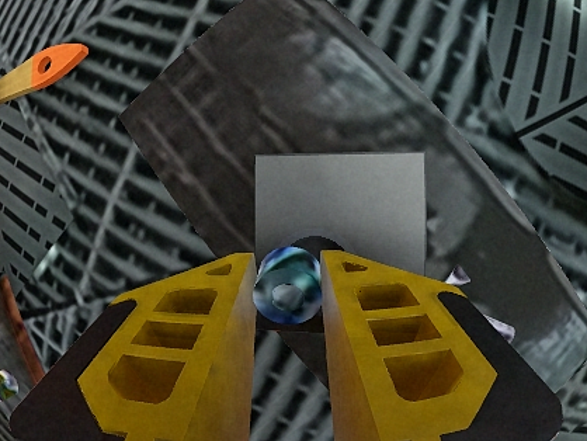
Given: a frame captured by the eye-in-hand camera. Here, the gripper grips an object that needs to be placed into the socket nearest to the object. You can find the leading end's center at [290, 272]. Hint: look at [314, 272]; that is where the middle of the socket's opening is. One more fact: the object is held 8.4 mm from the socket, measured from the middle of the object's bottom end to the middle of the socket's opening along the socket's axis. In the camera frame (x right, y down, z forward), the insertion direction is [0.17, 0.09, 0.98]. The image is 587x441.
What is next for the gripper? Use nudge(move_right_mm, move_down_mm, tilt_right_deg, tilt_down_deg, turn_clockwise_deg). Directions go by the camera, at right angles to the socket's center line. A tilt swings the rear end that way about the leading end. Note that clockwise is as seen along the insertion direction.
nudge(6.3, 1.7, -5, -19, 0)
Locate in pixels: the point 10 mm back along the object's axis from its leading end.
[288, 291]
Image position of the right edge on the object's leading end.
[321, 271]
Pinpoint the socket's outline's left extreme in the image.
[277, 271]
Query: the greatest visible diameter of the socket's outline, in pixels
74 px
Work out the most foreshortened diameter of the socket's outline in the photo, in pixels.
71 px
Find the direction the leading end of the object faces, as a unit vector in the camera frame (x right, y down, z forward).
[0.08, -0.24, 0.97]
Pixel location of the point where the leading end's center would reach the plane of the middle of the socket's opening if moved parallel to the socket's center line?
[294, 267]
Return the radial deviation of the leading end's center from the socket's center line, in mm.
6.5 mm
